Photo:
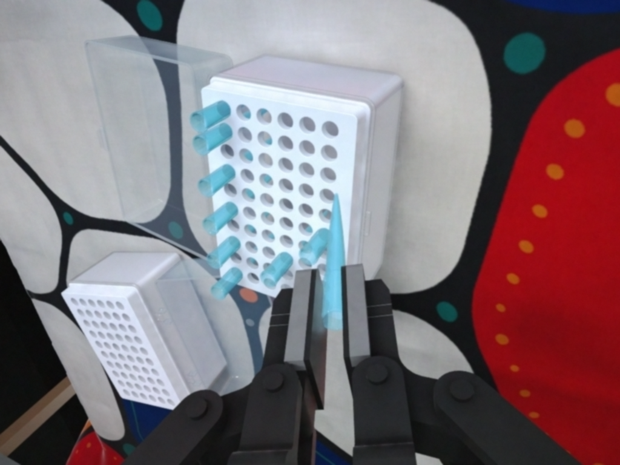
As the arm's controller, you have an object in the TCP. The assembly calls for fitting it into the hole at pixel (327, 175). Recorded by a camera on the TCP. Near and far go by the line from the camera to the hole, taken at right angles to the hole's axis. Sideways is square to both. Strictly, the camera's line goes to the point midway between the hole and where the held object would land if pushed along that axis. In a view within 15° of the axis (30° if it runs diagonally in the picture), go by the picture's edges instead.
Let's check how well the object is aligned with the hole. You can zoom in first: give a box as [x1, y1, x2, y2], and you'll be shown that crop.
[260, 150, 370, 260]
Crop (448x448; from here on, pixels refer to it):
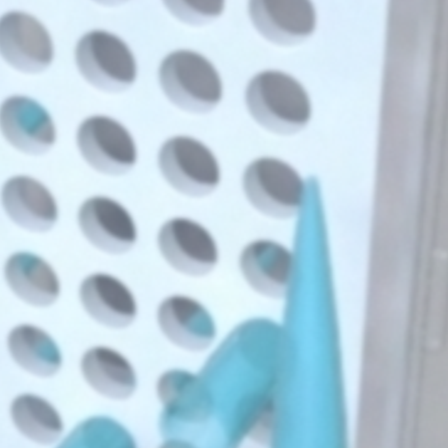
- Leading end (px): [311, 180]
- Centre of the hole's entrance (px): [277, 104]
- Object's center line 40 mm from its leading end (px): [309, 431]
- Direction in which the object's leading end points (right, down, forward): [0.05, -0.61, 0.79]
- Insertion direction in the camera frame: [0.44, -0.49, 0.75]
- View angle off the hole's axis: 35°
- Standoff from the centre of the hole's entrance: 9.2 mm
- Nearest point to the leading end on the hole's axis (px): [241, 140]
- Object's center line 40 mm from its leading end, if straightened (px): [131, 376]
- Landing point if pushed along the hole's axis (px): [345, 143]
